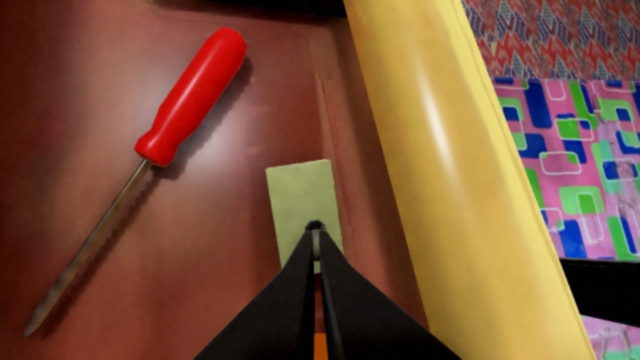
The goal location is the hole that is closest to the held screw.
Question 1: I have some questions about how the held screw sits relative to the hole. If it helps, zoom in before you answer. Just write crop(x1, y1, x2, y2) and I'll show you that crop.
crop(260, 190, 360, 290)
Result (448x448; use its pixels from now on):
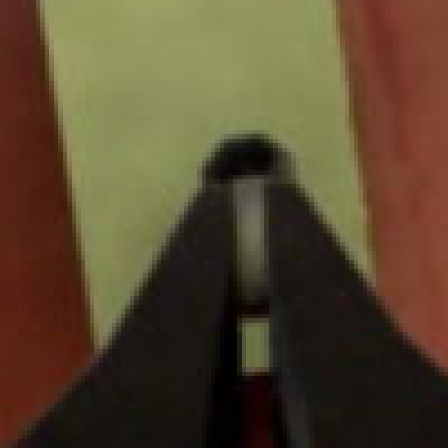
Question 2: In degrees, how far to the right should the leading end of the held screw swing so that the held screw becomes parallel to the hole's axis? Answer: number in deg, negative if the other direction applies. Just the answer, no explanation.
-3
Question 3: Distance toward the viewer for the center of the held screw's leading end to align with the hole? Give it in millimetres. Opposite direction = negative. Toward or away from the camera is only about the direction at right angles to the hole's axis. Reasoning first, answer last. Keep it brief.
Leading end at (251, 209), hole at (248, 181)
Gap along the axis ≈ 0.7 mm
Pushed straight in, it lands at (250, 207)
Its miss has a component of 25.1 px away from the viewer
Scale that way ≈ 8.62 px/mm
Offset = 25.1 / 8.62 = 2.9 mm
So: 2.9
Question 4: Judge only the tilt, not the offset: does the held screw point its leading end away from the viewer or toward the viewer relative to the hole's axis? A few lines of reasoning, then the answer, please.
Leading end at (251, 209)
30 mm back along its center line: (252, 267)
If it were straight, that would be at (282, 303)
The difference has a component of 42.6 px toward the viewer
At about 10.82 px/mm, that's 42.6 / 10.82 = 3.9 mm
Its tail end leans asin(3.9 / 30) = 7° that way, so its leading end points away from the viewer
So: away
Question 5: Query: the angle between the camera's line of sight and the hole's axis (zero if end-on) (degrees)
16
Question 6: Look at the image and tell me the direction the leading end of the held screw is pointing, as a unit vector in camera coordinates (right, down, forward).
[-0.02, 0.02, 1.00]
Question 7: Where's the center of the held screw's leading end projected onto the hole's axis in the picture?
(249, 183)
